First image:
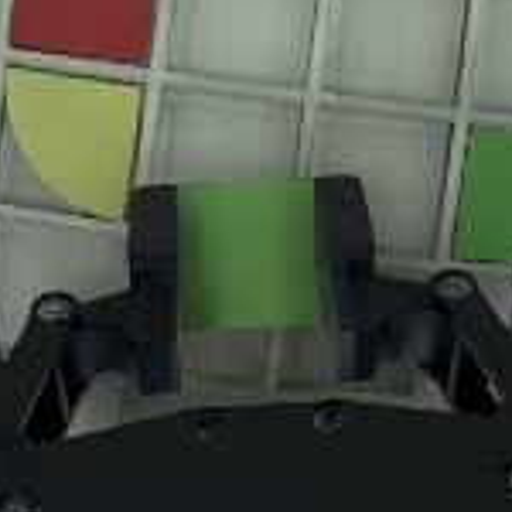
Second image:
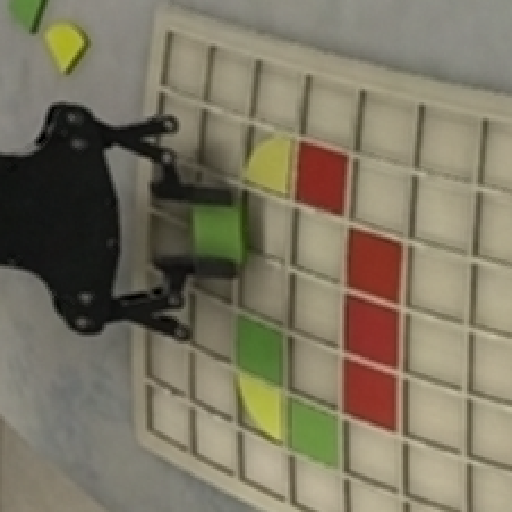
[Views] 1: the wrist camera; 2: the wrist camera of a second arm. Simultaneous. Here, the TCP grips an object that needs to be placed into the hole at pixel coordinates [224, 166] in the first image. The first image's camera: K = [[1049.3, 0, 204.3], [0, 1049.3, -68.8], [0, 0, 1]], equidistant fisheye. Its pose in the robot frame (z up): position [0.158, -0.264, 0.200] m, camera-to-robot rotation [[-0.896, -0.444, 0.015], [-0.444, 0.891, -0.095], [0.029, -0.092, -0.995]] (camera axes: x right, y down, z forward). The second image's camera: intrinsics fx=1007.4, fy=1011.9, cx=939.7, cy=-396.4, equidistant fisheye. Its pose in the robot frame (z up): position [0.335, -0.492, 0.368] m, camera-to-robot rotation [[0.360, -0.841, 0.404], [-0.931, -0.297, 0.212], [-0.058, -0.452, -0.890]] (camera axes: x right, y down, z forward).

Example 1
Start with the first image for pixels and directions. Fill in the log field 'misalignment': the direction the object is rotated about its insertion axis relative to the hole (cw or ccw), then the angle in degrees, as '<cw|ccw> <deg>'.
ccw 11

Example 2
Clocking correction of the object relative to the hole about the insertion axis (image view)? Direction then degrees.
CW 11 deg

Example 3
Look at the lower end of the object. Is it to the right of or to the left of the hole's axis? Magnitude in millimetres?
3 mm right

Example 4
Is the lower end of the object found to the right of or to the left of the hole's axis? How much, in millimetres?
3 mm right

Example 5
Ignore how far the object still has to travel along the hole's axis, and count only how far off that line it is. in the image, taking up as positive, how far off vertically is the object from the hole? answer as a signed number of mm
-14 mm

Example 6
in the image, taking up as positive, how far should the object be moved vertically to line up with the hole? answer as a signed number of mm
+14 mm

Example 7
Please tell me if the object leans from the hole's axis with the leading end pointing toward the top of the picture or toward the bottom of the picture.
Down

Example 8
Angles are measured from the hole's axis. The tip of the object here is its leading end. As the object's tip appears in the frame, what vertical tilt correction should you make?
Tip tilted up
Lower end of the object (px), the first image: (247, 253)
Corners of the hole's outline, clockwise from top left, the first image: (162, 85), (305, 104), (285, 244), (143, 226)
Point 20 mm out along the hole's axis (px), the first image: (229, 181)
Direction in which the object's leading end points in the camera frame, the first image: [0.01, 0.20, 0.98]
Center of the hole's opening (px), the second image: (263, 226)
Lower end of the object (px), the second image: (221, 229)
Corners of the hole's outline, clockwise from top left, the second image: (242, 187), (288, 205), (285, 264), (239, 245)
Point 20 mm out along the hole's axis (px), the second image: (233, 227)
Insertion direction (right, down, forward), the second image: [0.06, 0.45, 0.89]
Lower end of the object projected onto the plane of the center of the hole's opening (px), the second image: (240, 228)
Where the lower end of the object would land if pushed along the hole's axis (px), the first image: (242, 239)

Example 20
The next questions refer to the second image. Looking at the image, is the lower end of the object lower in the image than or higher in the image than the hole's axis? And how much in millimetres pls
0 mm
